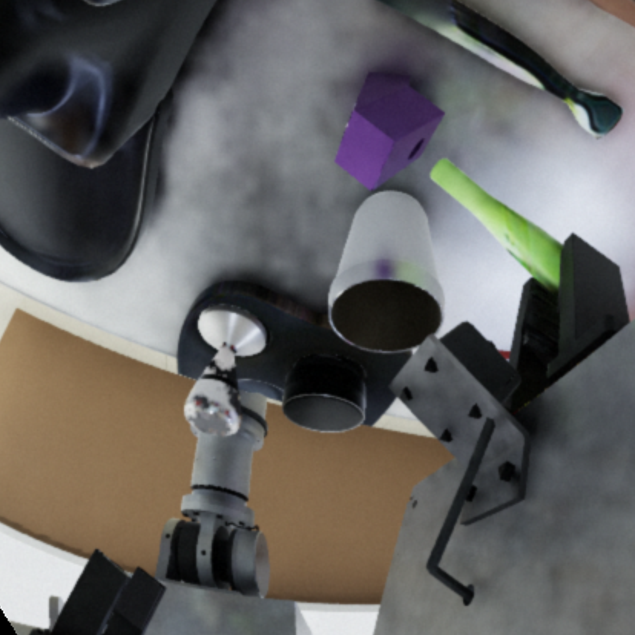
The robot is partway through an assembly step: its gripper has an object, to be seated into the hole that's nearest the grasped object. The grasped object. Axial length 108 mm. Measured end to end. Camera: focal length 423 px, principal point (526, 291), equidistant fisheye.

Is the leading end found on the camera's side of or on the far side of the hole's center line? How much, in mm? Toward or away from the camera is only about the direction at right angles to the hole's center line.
Unclear from this view: probably between 2 mm to the camera's side and 11 mm to the far side. A closer look or another angle would help.
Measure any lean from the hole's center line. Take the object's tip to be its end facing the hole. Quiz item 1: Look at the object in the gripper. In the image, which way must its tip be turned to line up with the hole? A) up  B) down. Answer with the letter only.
B
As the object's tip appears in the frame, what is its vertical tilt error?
Tip tilted up
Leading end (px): (435, 165)
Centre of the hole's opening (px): (416, 149)
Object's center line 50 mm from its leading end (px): (519, 236)
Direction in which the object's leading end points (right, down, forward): [-0.76, -0.64, -0.16]
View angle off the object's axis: 79 degrees
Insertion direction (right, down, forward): [-0.77, -0.61, -0.16]
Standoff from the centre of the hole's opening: 11 mm
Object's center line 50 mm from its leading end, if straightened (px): (520, 233)
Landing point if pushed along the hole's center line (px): (416, 151)
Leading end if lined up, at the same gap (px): (434, 163)
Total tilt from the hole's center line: 2 degrees
